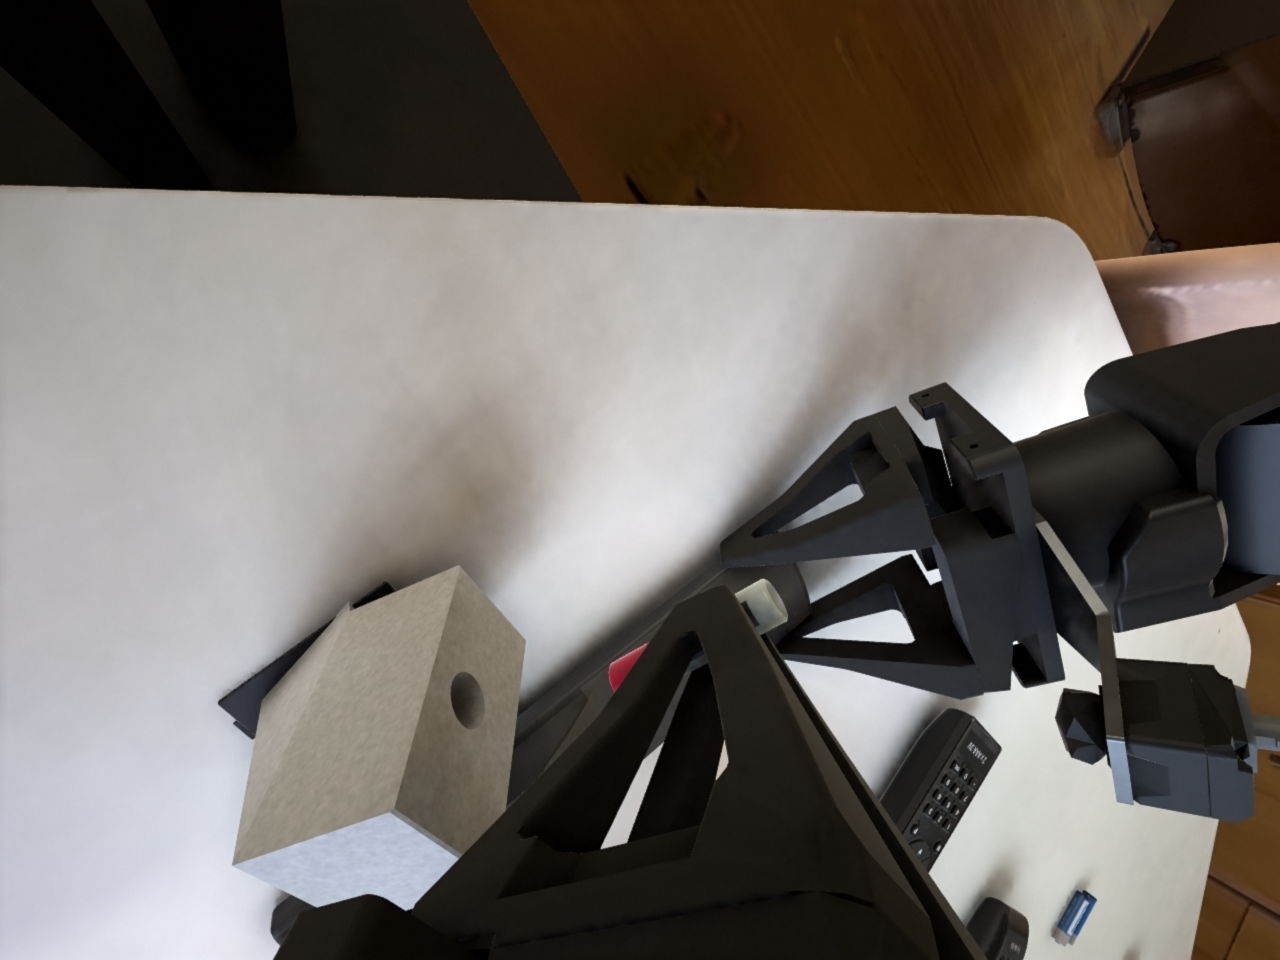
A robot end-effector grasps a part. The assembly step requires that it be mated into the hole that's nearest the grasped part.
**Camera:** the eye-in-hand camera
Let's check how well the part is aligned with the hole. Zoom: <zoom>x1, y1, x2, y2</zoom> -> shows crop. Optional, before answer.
<zoom>420, 580, 670, 830</zoom>
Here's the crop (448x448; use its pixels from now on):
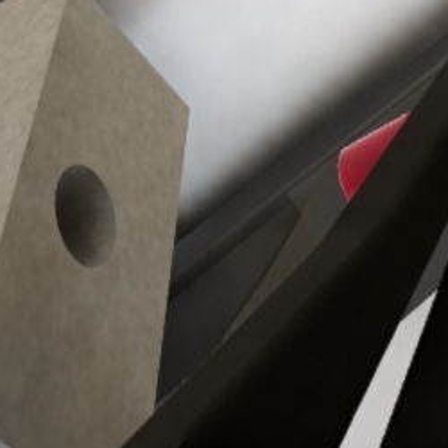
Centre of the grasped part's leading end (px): (352, 188)
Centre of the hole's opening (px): (86, 215)
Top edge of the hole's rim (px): (74, 164)
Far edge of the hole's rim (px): (113, 207)
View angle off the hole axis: 57°
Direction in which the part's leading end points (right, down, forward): [-0.80, 0.53, 0.28]
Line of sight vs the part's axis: 62°
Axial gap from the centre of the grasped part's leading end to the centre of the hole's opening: 34.9 mm
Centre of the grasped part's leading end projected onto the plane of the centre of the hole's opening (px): (129, 268)
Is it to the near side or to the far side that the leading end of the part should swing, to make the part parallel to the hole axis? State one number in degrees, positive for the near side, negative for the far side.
+8
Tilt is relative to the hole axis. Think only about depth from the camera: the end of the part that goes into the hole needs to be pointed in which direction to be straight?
Toward the camera
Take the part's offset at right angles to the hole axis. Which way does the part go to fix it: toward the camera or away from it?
Toward the camera, 7.1 mm.
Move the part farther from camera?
No
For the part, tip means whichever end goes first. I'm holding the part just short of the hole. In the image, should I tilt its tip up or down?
Up
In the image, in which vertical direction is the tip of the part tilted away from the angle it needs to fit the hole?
Down
